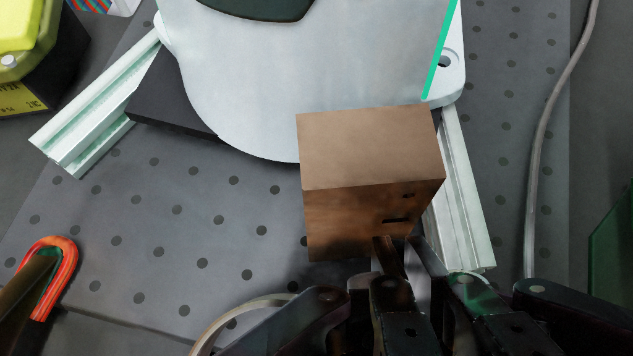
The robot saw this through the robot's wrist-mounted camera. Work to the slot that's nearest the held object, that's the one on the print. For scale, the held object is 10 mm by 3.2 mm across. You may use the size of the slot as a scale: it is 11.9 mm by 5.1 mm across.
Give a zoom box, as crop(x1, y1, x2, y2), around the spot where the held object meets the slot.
crop(350, 160, 450, 260)
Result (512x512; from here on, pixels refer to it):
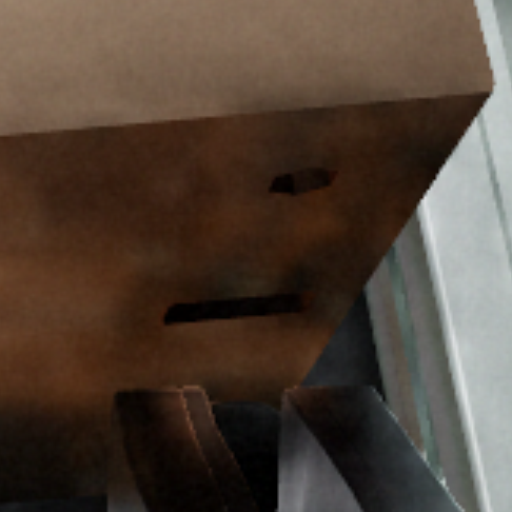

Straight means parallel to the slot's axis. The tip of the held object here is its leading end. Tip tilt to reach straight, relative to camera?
14.9° away from the camera.

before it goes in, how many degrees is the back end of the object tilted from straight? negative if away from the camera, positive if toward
-14.9°

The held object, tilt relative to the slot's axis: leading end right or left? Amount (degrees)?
8.5° right

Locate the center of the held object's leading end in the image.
(233, 400)

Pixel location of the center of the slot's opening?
(238, 308)

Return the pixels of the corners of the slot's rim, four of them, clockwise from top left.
(169, 304), (317, 290), (304, 311), (160, 325)

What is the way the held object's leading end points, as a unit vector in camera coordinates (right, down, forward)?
[0.00, -0.99, 0.15]

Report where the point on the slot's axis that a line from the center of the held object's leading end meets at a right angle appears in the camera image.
(253, 391)

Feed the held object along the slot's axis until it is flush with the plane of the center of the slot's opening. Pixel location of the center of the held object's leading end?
(218, 317)
